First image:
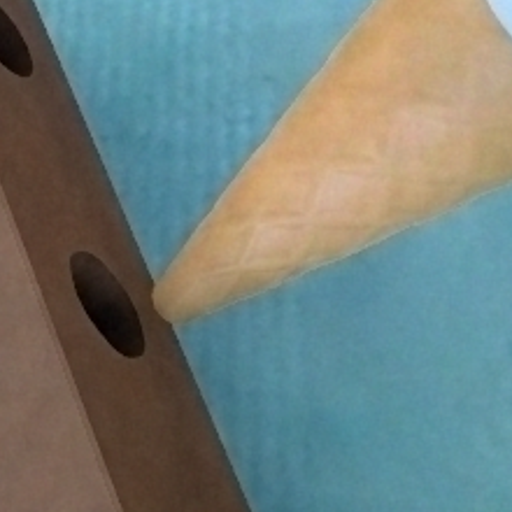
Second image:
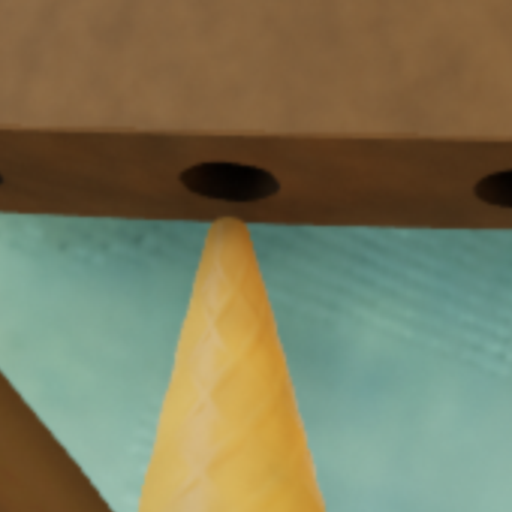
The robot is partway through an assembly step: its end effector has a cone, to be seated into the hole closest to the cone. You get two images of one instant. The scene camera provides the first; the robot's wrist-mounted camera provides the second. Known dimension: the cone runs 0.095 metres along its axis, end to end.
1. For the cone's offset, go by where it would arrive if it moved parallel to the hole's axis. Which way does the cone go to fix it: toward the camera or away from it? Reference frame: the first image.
Toward the camera, 6.5 mm.

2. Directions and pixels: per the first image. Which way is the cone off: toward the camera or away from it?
Away from the camera, 6.5 mm.

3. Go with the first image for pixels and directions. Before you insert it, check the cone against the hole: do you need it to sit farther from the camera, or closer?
Closer

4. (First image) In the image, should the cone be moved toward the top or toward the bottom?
Top

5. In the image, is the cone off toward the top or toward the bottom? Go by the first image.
Bottom

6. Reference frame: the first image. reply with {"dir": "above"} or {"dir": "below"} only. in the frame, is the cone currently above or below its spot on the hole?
{"dir": "below"}

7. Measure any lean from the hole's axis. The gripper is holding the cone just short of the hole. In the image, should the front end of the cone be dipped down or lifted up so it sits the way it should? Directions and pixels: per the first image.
up
